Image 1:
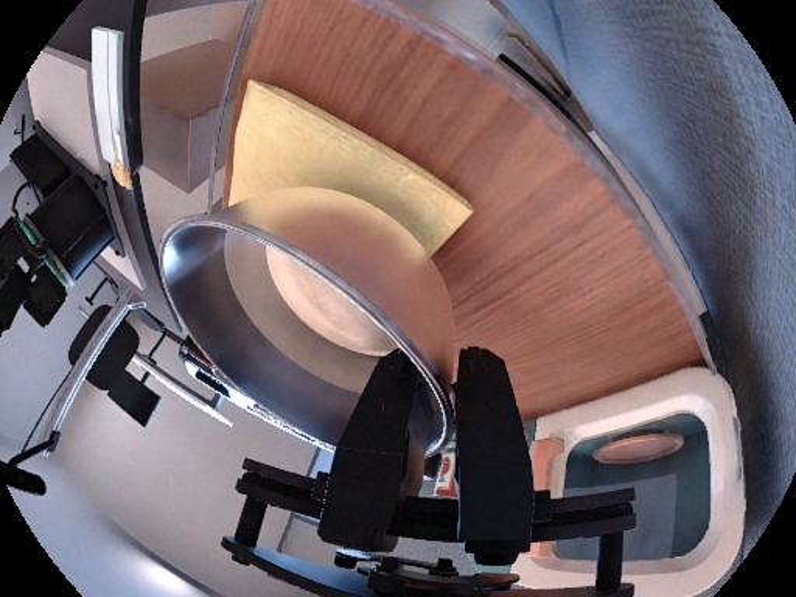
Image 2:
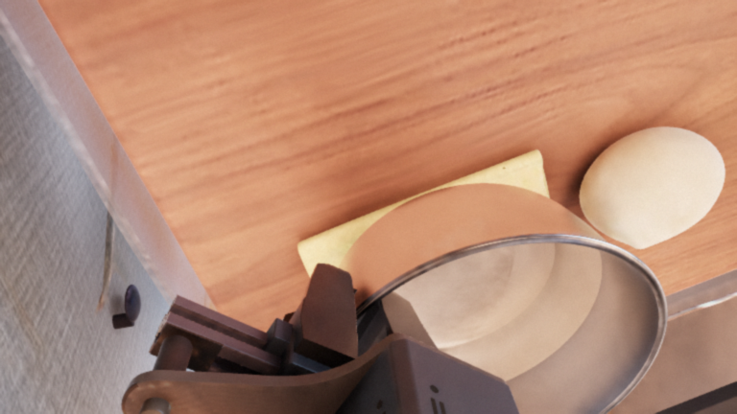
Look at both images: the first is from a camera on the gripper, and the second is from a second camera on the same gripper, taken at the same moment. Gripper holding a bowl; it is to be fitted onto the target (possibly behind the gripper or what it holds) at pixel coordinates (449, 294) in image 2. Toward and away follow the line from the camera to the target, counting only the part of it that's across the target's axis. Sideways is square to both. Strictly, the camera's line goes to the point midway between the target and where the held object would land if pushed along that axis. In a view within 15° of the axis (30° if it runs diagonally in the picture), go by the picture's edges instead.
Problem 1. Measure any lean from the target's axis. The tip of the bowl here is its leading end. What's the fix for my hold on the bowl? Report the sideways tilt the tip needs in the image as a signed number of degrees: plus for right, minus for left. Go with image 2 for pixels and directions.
-6°

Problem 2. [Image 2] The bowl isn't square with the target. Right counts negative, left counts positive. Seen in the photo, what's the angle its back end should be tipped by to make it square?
-6°

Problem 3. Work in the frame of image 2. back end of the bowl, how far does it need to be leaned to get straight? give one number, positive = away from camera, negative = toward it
-6°

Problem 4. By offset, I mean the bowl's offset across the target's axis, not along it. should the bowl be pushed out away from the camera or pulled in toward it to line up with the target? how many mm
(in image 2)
pushed out away from the camera, 26.1 mm
